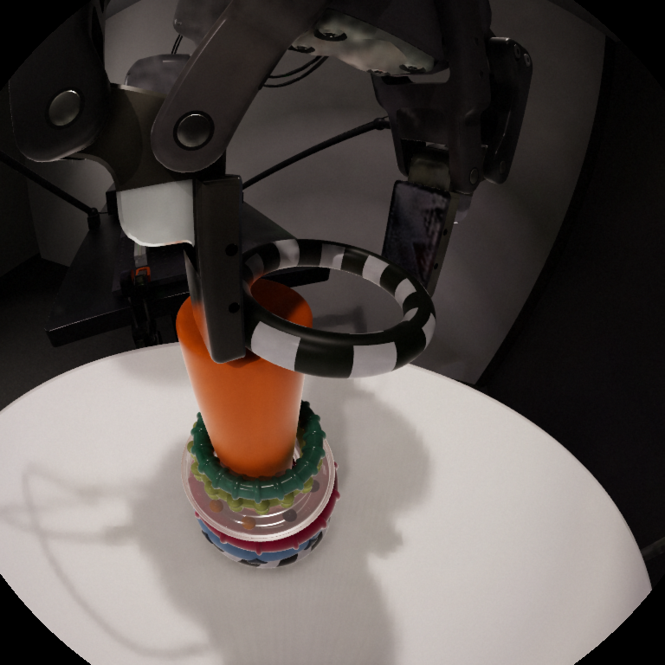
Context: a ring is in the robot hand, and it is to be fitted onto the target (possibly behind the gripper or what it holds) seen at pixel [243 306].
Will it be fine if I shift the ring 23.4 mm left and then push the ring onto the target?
Yes. It's already straight, so go ahead.
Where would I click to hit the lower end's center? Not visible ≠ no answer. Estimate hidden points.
(326, 305)
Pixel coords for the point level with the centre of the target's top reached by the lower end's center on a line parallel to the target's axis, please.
(325, 312)
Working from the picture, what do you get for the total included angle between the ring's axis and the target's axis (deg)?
1
